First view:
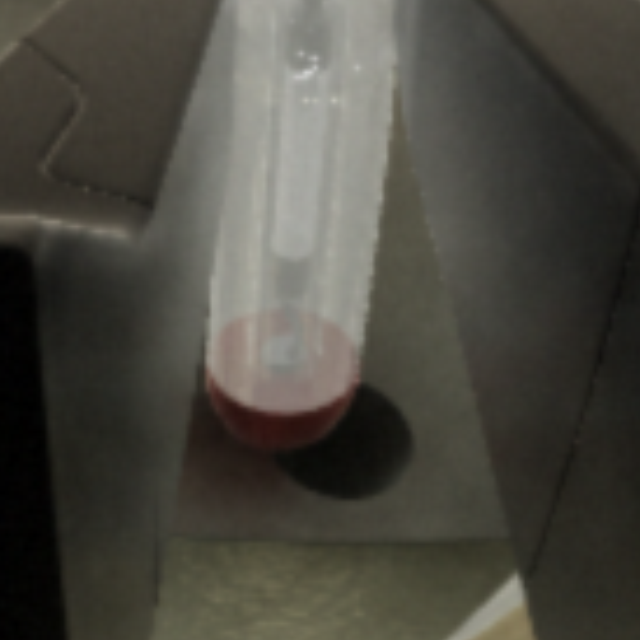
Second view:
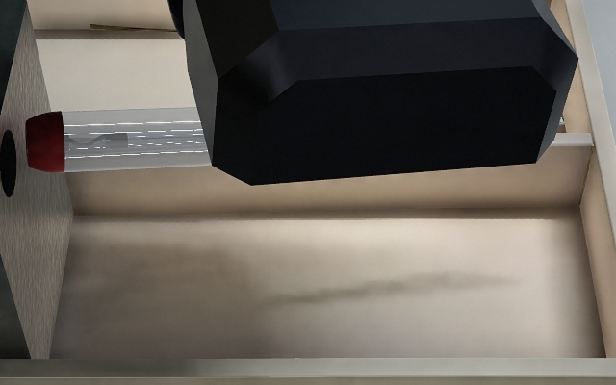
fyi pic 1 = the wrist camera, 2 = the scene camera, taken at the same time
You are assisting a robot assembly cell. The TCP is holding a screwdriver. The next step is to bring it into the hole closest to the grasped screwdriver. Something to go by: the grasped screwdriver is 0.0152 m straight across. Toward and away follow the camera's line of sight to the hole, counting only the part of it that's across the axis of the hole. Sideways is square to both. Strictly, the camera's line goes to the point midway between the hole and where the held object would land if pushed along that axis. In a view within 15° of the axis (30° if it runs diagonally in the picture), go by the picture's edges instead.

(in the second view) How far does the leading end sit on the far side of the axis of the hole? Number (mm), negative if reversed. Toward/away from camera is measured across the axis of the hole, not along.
6
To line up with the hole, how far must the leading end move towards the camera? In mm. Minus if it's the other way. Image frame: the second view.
6
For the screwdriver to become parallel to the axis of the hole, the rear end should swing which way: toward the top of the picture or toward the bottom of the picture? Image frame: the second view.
down
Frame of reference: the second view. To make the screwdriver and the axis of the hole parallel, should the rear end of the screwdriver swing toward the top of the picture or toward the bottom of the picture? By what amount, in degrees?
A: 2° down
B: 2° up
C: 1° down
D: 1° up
A
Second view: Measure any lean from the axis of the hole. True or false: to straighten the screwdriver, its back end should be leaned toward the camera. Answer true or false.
true
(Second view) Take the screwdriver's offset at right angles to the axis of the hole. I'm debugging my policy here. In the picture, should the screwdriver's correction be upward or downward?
Downward
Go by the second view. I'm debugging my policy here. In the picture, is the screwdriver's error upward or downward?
Upward
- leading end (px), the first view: (278, 412)
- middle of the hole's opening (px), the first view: (340, 436)
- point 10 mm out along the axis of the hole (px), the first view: (371, 388)
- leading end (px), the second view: (26, 143)
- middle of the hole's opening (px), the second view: (8, 163)
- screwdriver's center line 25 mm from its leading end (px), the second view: (129, 139)
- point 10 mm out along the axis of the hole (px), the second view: (50, 163)
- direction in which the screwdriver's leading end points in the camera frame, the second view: [-0.97, 0.05, -0.24]
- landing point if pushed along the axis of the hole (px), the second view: (14, 143)
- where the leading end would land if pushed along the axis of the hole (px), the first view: (270, 426)
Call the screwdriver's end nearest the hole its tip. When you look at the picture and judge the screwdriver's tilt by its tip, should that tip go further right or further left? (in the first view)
The tip should go further left.
